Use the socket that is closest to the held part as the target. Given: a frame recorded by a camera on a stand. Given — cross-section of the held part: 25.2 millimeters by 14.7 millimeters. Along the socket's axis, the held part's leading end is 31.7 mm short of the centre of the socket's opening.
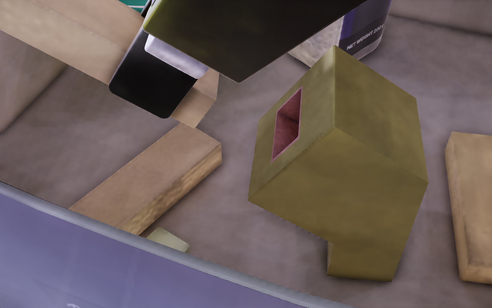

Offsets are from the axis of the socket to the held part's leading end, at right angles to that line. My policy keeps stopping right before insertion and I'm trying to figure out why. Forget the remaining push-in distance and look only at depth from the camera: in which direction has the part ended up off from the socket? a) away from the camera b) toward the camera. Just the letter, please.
b
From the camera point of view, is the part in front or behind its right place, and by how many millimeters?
In front, 2 mm
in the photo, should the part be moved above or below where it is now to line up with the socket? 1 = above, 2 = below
1
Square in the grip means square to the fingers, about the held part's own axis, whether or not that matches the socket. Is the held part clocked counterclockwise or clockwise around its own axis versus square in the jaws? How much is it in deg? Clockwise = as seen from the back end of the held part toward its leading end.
counterclockwise, 6 degrees
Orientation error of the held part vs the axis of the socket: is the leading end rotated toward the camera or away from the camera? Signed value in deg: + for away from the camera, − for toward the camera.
0
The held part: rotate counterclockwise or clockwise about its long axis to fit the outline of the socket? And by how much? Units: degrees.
clockwise, 8 degrees
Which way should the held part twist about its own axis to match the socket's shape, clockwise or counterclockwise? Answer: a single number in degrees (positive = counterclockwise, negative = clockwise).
-8
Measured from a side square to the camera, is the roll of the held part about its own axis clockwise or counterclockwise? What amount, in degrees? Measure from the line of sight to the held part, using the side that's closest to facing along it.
clockwise, 33 degrees
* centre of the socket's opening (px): (287, 123)
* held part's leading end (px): (208, 93)
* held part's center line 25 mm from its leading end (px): (143, 57)
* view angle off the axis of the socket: 68 degrees
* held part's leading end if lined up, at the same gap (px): (213, 80)
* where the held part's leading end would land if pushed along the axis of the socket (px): (282, 135)
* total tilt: 1 degree
